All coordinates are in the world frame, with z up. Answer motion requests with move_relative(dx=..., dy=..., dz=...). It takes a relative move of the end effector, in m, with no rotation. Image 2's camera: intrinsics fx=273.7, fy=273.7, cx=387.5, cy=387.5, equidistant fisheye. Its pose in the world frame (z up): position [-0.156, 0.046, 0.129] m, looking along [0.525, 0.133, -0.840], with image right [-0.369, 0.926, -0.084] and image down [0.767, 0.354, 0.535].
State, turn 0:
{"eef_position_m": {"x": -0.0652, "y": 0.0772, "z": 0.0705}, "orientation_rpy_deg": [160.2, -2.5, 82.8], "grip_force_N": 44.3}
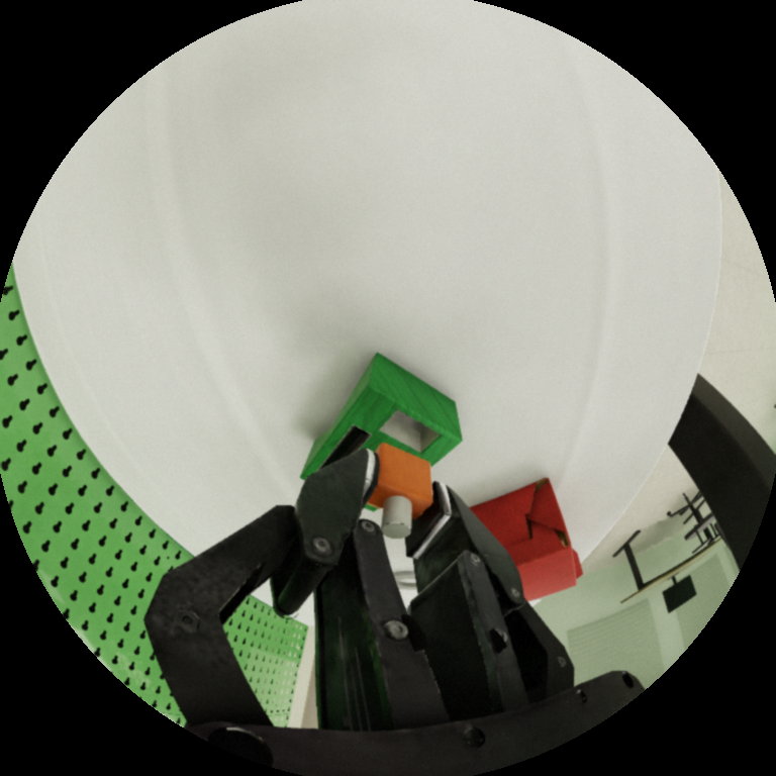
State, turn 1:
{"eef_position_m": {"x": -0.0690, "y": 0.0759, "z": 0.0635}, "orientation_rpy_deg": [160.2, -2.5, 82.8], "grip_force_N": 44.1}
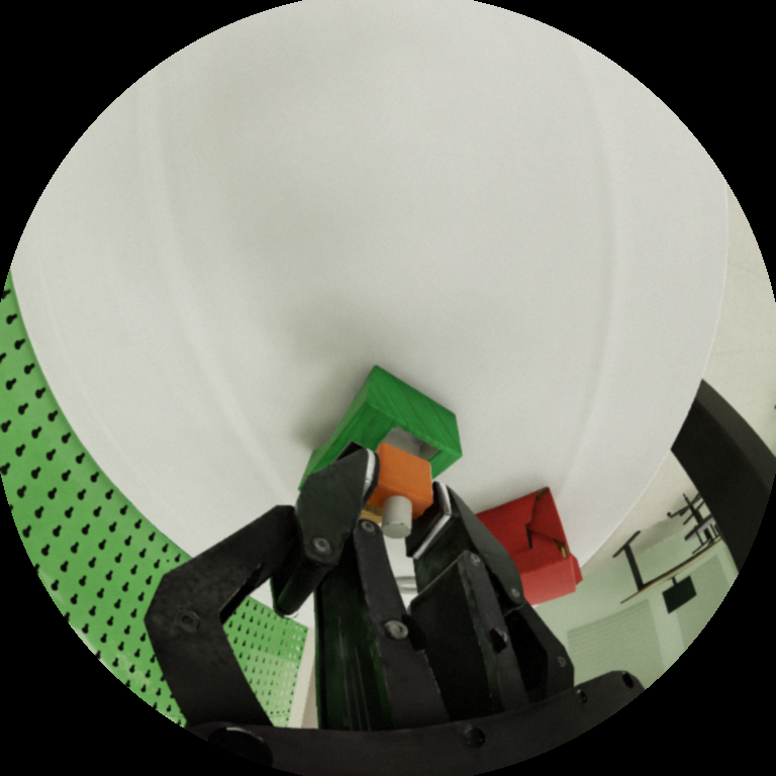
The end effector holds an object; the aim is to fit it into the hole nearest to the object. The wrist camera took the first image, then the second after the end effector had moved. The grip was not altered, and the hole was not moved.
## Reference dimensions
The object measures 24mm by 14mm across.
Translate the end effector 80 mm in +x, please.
move_relative(dx=0.0800, dy=0.0000, dz=0.0000)
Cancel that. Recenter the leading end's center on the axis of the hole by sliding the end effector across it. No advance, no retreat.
move_relative(dx=0.0060, dy=0.0063, dz=0.0000)
